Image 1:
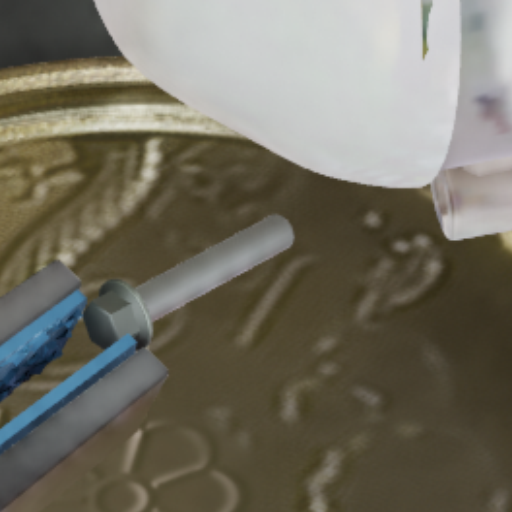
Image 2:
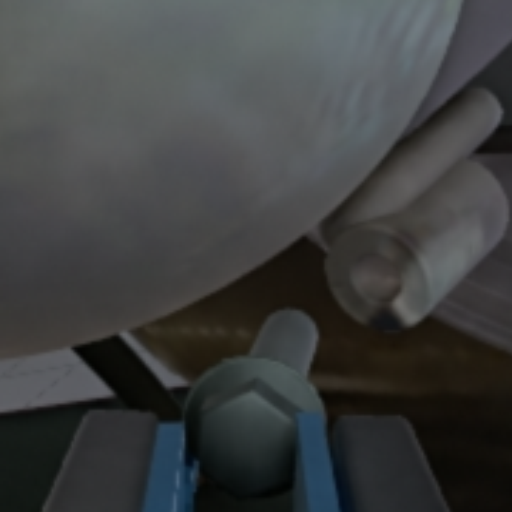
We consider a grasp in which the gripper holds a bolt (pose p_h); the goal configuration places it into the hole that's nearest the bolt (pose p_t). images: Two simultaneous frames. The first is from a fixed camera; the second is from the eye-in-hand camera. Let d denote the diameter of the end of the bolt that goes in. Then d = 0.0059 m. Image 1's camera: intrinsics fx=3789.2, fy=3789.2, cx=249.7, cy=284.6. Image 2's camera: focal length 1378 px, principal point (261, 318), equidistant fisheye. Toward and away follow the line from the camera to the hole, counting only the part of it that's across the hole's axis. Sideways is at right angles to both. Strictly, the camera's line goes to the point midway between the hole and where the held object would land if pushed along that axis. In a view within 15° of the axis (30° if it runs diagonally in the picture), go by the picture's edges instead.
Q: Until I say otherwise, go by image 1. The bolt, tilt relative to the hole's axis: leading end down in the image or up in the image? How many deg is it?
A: 14.3° up
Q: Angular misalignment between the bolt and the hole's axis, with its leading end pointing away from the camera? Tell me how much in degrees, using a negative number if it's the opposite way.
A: 26.5
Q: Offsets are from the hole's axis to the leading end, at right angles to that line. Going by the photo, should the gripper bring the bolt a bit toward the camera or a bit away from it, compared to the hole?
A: A bit away from the camera, 8.9 mm.
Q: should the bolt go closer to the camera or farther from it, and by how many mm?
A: farther from the camera, 8.9 mm
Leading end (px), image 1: (283, 229)
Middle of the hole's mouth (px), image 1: (441, 196)
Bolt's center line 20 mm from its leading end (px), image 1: (193, 278)
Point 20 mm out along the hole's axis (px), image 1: (324, 218)
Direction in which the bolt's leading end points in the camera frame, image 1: [0.73, -0.40, 0.56]
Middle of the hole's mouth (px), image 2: (376, 280)
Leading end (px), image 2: (290, 334)
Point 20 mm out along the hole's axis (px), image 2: (298, 352)
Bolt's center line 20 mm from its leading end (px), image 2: (271, 382)
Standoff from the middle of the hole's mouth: 28.6 mm
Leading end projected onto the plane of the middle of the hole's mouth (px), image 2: (405, 229)
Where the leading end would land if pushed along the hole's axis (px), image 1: (452, 197)
